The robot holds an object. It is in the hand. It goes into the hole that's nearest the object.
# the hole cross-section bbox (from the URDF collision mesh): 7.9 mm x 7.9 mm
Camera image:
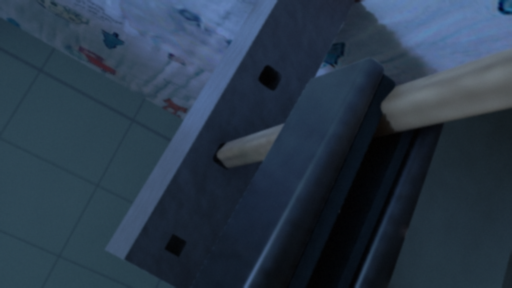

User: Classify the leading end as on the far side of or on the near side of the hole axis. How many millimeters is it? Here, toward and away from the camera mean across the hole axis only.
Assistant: near side, 3.6 mm
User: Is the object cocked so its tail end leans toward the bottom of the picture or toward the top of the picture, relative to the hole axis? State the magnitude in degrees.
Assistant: down, 1°
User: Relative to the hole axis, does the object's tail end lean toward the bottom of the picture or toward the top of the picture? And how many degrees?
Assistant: down, 1°
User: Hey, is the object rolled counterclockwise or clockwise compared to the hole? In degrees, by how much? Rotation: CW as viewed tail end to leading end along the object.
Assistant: clockwise, 15°
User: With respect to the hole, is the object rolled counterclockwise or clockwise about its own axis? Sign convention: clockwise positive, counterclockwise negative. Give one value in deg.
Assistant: 15
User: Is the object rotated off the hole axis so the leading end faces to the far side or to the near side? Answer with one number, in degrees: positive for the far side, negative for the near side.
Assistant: -1
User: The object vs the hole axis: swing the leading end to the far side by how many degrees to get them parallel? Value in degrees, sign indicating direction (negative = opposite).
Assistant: 1
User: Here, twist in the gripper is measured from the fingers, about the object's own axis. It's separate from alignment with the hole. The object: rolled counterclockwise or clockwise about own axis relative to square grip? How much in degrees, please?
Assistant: clockwise, 19°
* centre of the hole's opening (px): [225, 156]
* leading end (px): [226, 155]
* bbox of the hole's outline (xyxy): [211, 141, 240, 172]
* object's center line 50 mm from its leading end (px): [300, 135]
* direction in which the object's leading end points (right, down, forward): [-0.41, 0.12, 0.91]
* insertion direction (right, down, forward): [-0.39, 0.13, 0.91]
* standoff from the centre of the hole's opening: 10.4 mm
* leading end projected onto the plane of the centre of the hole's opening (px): [216, 159]
